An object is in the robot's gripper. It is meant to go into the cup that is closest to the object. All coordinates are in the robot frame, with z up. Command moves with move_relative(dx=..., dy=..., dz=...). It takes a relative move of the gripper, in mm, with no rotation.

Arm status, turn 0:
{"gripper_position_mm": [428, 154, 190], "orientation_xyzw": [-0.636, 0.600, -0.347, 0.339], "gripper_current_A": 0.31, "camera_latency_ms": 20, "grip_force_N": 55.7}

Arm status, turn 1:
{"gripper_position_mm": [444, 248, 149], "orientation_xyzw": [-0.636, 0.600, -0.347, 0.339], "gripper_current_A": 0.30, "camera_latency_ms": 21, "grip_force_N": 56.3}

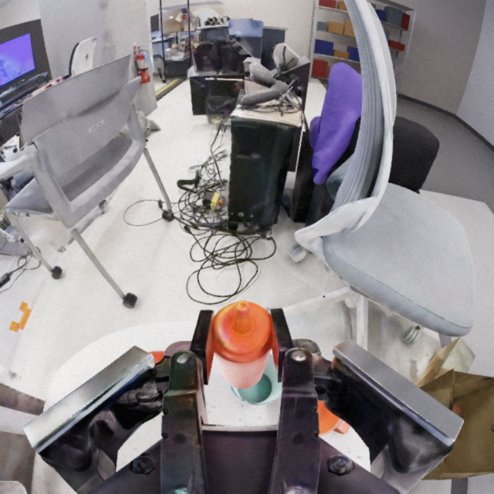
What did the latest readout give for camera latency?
21 ms
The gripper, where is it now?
[444, 248, 149]
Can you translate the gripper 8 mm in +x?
move_relative(dx=8, dy=0, dz=0)
